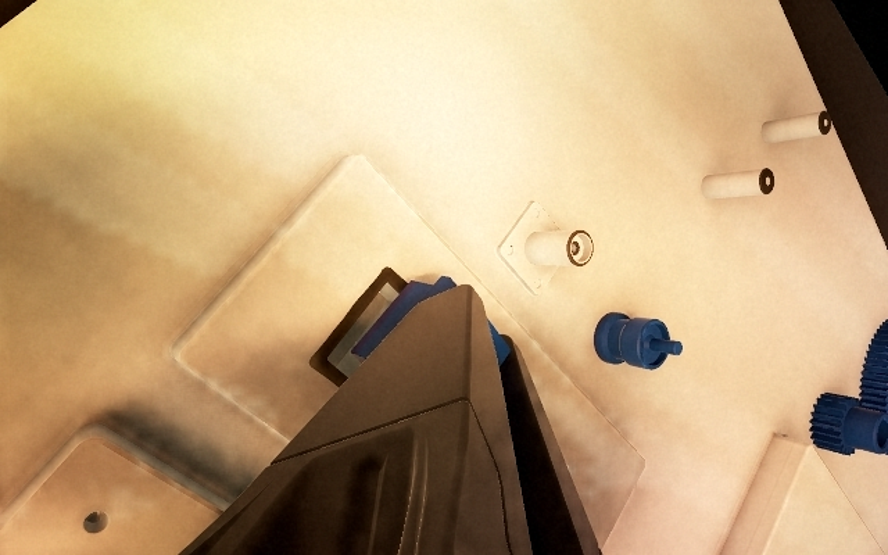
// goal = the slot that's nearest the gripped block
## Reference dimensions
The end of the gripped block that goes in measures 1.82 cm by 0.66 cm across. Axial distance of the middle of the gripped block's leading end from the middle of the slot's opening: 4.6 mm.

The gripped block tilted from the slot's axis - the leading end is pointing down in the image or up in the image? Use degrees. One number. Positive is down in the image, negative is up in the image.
-2.8
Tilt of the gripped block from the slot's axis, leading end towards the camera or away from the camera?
Towards
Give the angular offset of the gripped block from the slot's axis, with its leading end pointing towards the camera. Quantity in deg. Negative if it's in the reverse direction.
6.8
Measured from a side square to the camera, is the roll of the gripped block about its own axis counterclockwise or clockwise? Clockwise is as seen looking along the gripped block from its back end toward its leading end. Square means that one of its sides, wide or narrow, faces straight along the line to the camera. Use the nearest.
Clockwise
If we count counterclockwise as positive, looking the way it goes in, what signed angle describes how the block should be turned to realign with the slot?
3.4°
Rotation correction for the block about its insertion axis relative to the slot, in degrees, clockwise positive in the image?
-3.4
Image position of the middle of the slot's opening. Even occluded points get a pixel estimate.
[370, 330]
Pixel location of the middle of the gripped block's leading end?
[391, 326]
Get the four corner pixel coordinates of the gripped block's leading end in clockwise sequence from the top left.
[411, 279], [429, 302], [371, 373], [350, 351]
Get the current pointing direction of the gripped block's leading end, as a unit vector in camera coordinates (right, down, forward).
[-0.62, -0.12, 0.78]
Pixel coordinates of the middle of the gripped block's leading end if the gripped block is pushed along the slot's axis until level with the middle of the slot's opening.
[380, 323]
